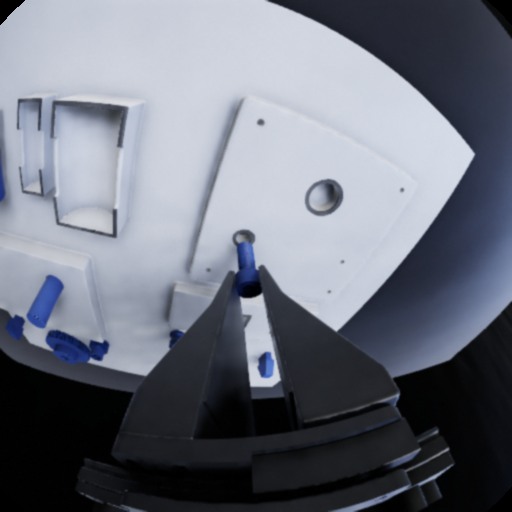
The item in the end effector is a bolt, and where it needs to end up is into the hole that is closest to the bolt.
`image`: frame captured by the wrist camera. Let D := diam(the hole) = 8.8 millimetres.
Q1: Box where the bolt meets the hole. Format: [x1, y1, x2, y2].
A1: [210, 200, 310, 300]
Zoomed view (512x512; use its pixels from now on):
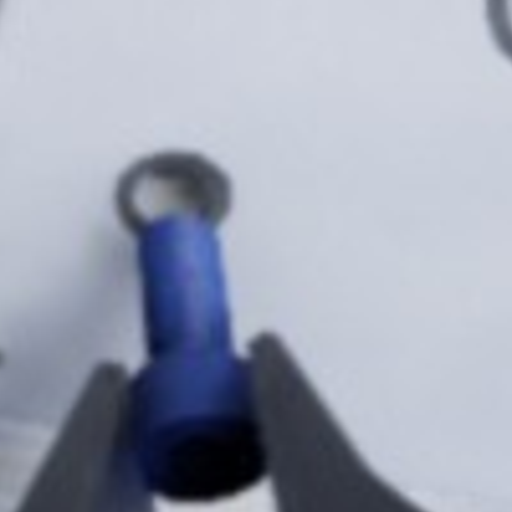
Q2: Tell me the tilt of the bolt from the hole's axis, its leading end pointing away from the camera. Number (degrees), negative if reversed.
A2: -4
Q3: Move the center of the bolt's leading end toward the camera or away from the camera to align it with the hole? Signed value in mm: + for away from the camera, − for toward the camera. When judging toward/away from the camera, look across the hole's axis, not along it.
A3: 0.4
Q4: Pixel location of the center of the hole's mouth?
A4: [173, 199]
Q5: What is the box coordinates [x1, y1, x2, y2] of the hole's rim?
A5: [133, 165, 214, 231]
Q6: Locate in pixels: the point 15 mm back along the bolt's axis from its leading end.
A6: [190, 350]
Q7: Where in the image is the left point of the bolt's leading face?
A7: [138, 247]
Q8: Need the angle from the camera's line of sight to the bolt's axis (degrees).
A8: 43
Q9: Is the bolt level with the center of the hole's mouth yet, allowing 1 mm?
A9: No
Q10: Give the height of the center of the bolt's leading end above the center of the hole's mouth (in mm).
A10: 8.1
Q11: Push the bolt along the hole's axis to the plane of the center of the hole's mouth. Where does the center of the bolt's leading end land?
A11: [173, 196]
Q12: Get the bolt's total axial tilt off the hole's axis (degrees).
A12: 4
